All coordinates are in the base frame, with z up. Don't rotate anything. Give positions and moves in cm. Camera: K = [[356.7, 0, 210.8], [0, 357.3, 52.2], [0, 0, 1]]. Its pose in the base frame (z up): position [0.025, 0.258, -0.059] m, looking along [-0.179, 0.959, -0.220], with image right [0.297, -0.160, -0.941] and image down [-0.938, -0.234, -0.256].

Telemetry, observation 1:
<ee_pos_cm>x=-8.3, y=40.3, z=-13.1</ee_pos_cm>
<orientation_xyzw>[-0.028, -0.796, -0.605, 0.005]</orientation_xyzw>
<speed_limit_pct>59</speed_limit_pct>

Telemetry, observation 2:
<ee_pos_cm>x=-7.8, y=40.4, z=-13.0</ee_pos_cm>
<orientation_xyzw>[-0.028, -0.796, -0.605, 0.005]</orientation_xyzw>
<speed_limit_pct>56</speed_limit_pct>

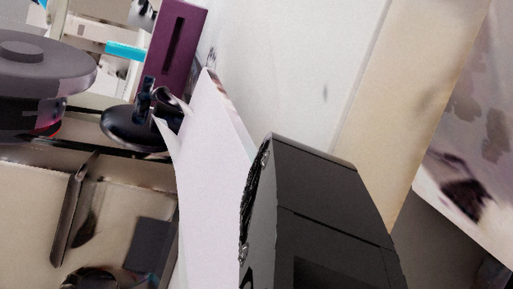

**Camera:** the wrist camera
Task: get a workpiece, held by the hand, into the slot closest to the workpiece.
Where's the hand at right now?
x=-7.8, y=40.4, z=-13.0
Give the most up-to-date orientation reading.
[-0.028, -0.796, -0.605, 0.005]
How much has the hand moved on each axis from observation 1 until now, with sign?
x=0.5, y=0.1, z=0.1
